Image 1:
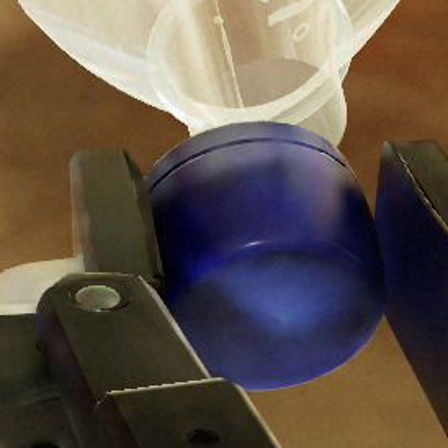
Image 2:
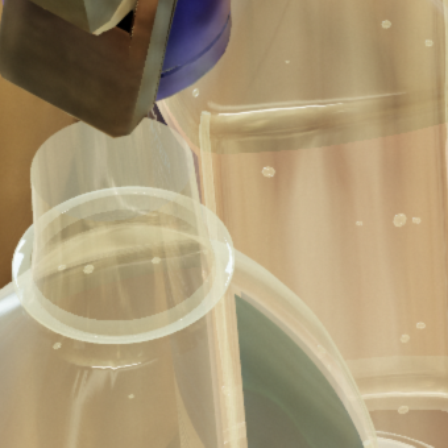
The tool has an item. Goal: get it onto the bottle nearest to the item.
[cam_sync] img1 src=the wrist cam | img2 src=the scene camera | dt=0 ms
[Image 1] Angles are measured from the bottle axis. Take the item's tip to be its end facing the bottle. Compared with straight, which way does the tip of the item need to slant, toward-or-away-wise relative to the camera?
Away from the camera
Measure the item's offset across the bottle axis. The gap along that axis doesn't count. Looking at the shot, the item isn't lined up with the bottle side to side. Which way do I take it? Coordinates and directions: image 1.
Right
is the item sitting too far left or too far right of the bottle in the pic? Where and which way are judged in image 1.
too far left
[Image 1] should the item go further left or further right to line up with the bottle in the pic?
further right
